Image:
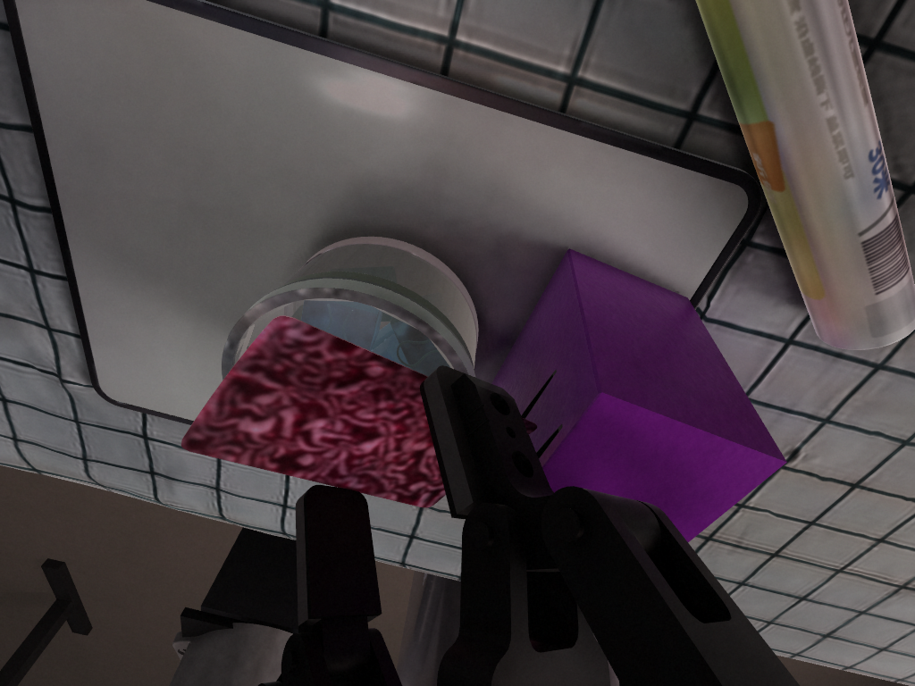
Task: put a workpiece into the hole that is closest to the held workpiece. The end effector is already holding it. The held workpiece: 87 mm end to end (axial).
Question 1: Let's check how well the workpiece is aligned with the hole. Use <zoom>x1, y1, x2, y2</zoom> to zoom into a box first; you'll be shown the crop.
<zoom>210, 206, 690, 686</zoom>
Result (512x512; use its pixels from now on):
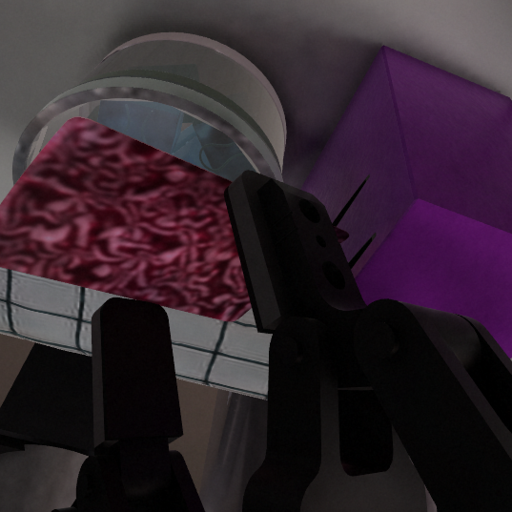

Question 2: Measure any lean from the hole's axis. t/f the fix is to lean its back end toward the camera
false

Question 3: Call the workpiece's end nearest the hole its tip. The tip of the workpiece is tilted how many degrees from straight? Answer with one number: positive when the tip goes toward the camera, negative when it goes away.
-27°
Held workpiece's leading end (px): [288, 280]
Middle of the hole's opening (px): [328, 293]
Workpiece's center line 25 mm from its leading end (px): [227, 259]
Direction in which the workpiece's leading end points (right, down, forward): [0.74, 0.39, 0.55]
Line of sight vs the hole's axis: 71°
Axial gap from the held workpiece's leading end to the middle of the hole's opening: 14 mm
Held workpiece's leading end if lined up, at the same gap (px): [289, 280]
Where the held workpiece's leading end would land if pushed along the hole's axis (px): [327, 293]
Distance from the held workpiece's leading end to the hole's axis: 0 mm
